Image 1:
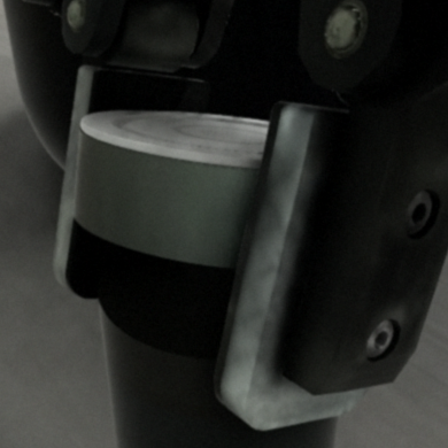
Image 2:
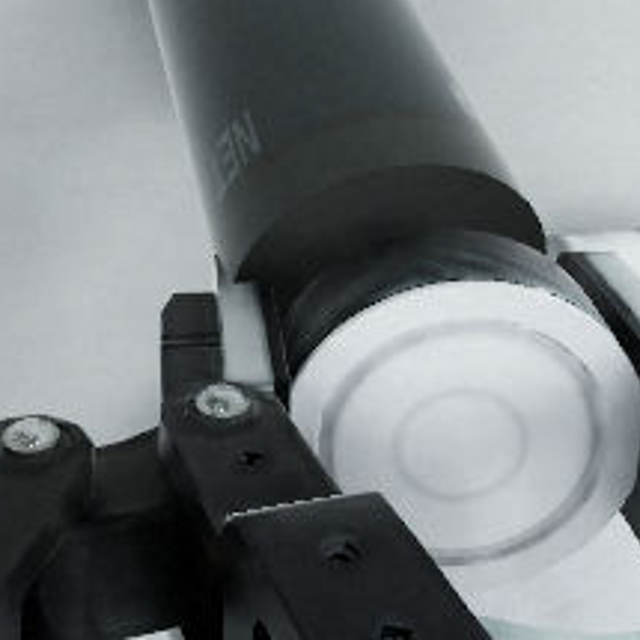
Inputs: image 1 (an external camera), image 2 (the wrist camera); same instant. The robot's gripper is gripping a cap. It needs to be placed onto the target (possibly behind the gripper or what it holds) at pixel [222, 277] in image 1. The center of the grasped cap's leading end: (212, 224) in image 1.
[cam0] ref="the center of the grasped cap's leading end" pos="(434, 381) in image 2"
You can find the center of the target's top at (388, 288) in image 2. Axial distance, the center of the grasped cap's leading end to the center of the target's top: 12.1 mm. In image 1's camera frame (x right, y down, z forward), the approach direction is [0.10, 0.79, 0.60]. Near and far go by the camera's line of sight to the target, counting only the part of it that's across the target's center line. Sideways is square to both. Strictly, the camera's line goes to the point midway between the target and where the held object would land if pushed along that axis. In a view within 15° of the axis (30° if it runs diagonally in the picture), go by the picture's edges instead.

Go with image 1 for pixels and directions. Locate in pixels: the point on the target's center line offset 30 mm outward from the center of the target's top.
(223, 90)
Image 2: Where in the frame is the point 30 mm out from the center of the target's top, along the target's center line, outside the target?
(471, 490)
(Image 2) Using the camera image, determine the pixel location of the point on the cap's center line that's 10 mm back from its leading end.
(454, 431)
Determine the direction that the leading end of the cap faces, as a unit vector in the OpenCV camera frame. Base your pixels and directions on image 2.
[0.02, -0.34, 0.94]
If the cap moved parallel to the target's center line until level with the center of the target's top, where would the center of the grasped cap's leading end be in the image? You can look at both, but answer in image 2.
(404, 308)
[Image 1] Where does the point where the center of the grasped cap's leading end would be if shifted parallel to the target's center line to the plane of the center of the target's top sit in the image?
(213, 293)
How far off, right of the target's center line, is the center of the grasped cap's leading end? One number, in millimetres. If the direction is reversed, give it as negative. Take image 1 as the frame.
-2
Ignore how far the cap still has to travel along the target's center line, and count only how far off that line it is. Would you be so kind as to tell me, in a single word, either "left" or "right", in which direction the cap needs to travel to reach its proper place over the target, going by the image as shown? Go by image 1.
right
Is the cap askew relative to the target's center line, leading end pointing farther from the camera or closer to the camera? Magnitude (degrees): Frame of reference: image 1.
16 degrees closer
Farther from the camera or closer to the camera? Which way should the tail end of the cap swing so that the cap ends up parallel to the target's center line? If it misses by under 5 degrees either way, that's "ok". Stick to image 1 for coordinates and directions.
closer
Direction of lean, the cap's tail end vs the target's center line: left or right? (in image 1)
right
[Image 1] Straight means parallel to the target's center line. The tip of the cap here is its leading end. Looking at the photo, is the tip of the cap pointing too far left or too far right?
It's pointing too far left.
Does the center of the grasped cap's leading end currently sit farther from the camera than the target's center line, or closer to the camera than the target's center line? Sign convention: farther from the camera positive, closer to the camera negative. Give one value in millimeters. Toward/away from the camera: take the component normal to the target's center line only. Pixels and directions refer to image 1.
-4
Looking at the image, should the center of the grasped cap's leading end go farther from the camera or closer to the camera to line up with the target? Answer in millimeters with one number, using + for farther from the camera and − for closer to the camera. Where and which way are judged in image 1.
4
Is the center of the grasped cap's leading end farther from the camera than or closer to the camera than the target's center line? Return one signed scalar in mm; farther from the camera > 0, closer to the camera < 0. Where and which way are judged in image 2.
4
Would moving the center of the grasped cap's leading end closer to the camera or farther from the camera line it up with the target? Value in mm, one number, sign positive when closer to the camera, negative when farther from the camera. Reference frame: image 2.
4
